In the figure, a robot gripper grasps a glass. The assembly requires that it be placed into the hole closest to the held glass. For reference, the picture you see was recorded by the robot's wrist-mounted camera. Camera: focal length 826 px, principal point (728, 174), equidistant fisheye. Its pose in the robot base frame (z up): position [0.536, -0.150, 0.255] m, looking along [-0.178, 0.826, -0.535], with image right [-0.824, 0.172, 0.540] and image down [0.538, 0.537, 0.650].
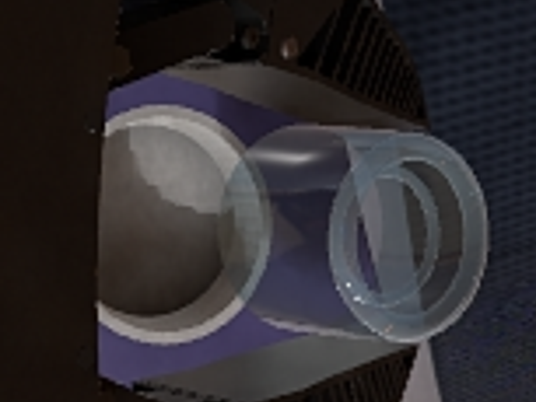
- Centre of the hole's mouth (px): (165, 225)
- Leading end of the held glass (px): (305, 228)
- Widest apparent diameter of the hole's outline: 216 px
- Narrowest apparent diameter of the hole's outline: 196 px
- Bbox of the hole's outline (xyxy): [65, 116, 261, 331]
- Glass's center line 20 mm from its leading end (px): (353, 232)
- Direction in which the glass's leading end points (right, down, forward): [-0.89, -0.01, 0.45]
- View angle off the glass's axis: 34.1°
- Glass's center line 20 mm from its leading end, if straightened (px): (336, 231)
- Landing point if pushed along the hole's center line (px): (291, 226)
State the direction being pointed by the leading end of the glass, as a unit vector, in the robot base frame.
[0.65, 0.21, -0.73]
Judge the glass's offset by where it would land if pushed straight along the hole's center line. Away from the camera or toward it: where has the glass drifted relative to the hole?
Away from it
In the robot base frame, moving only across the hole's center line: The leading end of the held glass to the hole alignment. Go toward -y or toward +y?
-y
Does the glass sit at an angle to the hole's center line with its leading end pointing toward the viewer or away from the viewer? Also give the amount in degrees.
13.2° toward
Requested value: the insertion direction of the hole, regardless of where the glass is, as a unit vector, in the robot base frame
[0.52, 0.40, -0.75]
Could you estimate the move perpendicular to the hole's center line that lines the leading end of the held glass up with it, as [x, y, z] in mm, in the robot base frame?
[21.8, -25.7, 1.3]
